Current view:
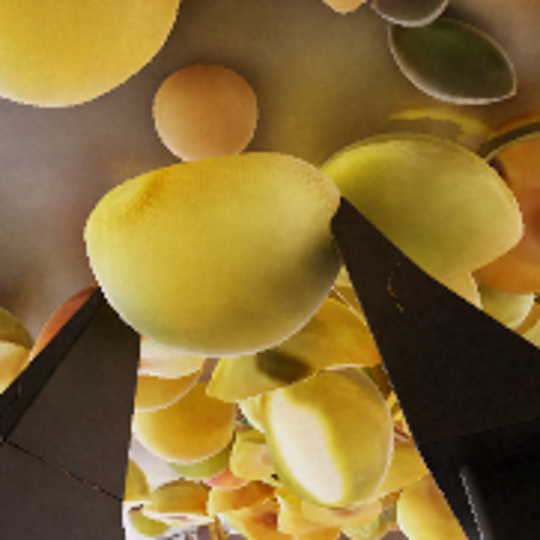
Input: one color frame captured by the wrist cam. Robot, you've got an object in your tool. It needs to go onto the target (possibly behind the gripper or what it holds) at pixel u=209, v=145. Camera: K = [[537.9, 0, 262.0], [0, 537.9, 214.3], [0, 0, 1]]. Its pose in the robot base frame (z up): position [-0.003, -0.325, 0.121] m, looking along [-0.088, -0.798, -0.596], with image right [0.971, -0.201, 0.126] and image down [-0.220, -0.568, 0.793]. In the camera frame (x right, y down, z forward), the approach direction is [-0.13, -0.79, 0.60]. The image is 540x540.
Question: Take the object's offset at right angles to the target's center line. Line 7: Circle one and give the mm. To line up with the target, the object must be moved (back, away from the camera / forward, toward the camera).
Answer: Forward, toward the camera, 3 mm
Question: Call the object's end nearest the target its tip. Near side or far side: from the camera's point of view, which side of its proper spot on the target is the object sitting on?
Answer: Far side
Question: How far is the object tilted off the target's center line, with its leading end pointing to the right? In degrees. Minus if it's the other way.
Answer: -1
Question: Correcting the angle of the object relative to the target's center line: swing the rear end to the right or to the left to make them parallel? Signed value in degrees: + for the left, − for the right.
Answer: 1
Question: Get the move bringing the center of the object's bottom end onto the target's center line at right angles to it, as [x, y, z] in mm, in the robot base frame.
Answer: [0.7, 3.3, 0.0]
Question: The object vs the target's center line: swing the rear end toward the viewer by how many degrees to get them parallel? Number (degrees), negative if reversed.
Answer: 0
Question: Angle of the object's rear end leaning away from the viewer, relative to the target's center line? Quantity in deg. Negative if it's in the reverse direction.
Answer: 0
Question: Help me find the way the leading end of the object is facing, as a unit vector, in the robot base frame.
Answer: [-0.01, 0.00, -1.00]
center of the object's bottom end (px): (217, 231)
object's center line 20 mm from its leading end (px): (225, 301)
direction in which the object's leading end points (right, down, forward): [-0.14, -0.79, 0.60]
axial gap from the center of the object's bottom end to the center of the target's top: 0.027 m
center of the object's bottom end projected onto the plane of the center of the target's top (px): (210, 154)
